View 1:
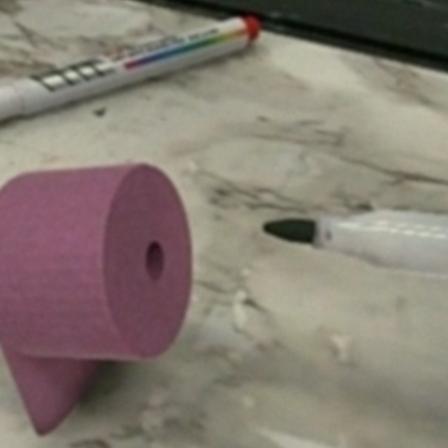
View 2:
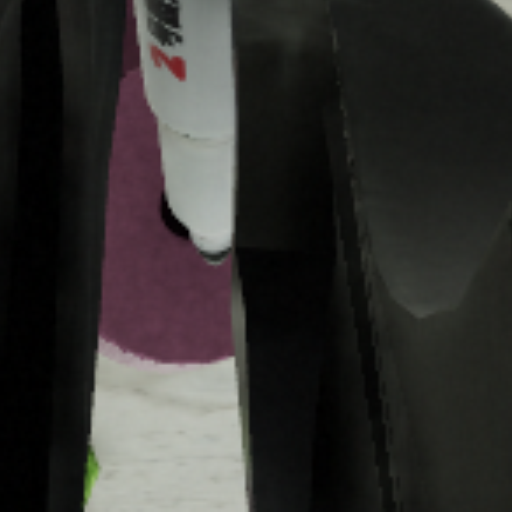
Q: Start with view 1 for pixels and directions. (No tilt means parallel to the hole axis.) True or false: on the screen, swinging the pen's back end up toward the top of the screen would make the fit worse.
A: False

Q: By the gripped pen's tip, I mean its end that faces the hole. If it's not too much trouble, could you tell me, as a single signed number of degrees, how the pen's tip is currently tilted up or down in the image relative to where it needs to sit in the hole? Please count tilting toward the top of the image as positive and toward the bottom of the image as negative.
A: +7.5°

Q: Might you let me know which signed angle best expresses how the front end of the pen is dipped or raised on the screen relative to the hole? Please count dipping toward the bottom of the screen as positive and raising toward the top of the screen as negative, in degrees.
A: -7.5°

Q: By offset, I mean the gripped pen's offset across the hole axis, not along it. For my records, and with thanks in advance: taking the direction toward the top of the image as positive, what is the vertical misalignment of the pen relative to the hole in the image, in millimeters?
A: +4.5 mm

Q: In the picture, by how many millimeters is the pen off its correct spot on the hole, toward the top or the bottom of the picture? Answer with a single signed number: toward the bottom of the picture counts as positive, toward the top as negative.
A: -4.5 mm

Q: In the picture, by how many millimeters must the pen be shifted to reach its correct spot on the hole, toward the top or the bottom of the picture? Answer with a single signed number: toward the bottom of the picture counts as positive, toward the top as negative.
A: +4.5 mm

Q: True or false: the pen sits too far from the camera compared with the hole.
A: False

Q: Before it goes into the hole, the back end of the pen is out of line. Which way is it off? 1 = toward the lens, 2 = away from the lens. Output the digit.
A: 2

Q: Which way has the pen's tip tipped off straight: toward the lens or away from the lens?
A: Toward the lens, by 17.3°.

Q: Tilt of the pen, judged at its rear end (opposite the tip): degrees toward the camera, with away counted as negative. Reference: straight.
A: -17.3°
